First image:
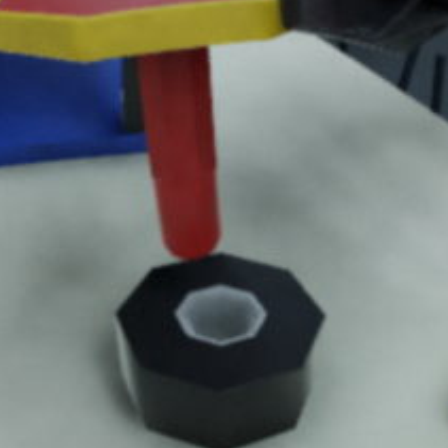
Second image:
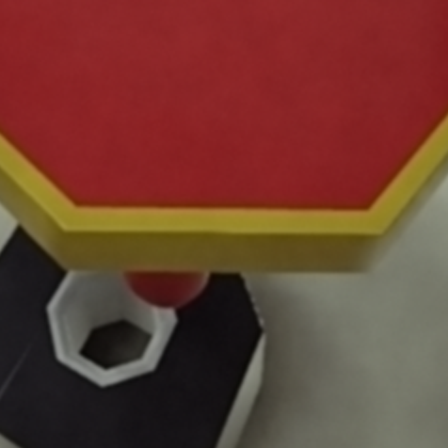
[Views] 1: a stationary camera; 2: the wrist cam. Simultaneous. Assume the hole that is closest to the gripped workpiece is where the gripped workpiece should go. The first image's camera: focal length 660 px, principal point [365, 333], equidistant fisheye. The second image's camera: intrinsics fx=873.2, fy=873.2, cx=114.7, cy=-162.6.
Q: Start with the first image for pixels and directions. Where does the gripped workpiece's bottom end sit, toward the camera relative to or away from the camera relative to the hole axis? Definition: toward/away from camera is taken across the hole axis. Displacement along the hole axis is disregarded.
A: Away
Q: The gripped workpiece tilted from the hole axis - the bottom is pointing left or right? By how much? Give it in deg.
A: 6 degrees right
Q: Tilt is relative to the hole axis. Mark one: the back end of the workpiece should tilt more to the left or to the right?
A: right
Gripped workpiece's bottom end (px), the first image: [192, 245]
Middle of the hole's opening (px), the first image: [220, 313]
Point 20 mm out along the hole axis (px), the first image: [222, 238]
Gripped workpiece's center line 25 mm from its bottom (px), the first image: [180, 140]
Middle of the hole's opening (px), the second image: [111, 314]
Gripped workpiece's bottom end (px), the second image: [163, 273]
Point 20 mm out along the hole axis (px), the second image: [102, 248]
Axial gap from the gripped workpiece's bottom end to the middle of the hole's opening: 14.0 mm
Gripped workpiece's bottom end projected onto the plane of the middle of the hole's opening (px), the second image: [166, 317]
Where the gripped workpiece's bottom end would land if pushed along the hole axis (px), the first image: [193, 296]
